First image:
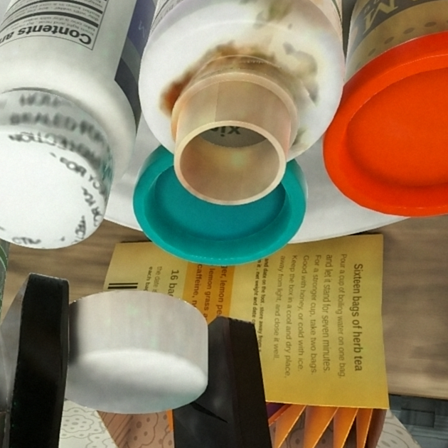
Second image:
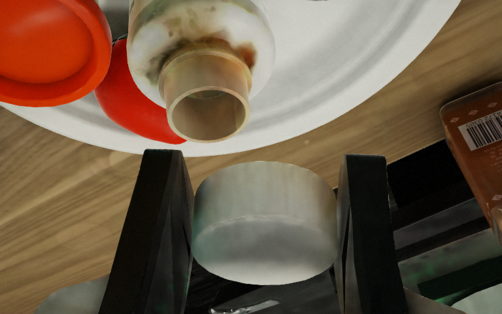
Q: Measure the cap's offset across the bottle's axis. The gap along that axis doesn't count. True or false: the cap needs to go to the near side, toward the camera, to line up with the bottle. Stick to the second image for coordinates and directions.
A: False

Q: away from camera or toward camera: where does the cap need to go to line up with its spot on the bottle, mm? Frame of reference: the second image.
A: away from camera, 11.9 mm

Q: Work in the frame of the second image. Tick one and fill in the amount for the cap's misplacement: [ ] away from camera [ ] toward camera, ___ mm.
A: Toward camera, 11.9 mm

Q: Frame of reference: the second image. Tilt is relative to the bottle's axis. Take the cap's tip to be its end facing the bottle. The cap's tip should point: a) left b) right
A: a

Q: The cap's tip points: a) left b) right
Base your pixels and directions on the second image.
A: b

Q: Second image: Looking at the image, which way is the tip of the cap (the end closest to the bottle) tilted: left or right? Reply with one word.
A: right

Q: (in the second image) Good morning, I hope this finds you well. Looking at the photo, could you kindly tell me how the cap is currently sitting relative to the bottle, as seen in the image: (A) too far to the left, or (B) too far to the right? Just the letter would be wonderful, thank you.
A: B

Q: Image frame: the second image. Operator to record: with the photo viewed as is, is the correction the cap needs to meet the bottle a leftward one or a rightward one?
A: Leftward
